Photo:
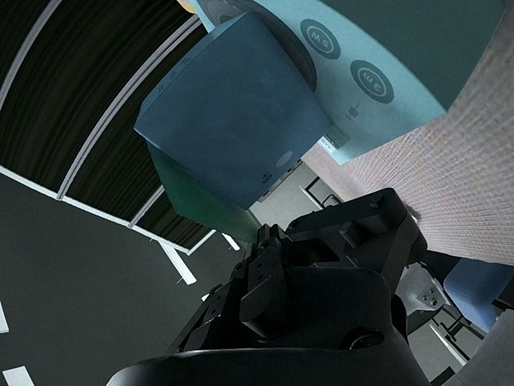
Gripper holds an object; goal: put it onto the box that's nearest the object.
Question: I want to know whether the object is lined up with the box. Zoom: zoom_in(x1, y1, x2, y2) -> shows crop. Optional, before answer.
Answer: zoom_in(60, 20, 360, 320)
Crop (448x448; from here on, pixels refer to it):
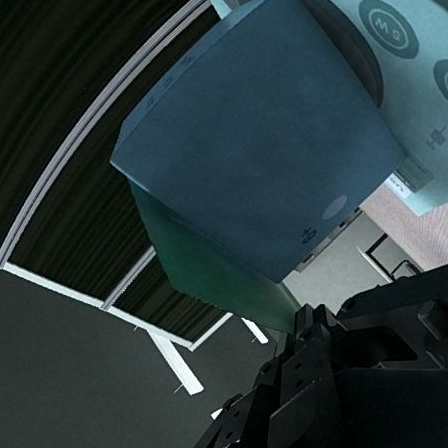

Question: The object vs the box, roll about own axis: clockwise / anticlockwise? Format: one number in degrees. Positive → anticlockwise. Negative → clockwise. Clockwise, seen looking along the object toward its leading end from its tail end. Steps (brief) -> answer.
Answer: Across its leading end, its midline runs from (168, 211) to (276, 277)
Matched to the box, that would run from (165, 202) to (283, 286)
So it's rolled about 12° clockwise
Answer: -12

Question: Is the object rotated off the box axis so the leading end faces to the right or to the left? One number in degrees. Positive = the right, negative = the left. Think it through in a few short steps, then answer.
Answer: Leading end at (231, 249)
10 mm back along its center line: (216, 265)
If it were straight, that would be at (216, 265)
The difference has a component of 0.1 px to the right
At about 2.27 px/mm, that's 0.1 / 2.27 = 0.0 mm
Its tail end leans asin(0.0 / 10) = 0° that way
Answer: 0

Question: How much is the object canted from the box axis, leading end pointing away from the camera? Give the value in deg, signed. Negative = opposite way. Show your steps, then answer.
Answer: Leading end at (231, 249)
10 mm back along its center line: (216, 265)
If it were straight, that would be at (216, 265)
The difference has a component of 0.0 px nearer to the camera
At about 0.7 px/mm, that's 0.0 / 0.7 = 0.0 mm
Its tail end leans asin(0.0 / 10) = 0° that way
Answer: 0
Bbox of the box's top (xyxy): [107, 123, 278, 287]
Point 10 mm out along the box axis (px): (176, 215)
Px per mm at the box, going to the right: 2.2
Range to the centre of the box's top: 15.7 cm
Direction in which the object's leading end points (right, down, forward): [0.70, -0.70, -0.12]
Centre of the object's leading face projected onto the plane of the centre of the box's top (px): (235, 244)
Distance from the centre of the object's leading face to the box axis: 28.9 mm
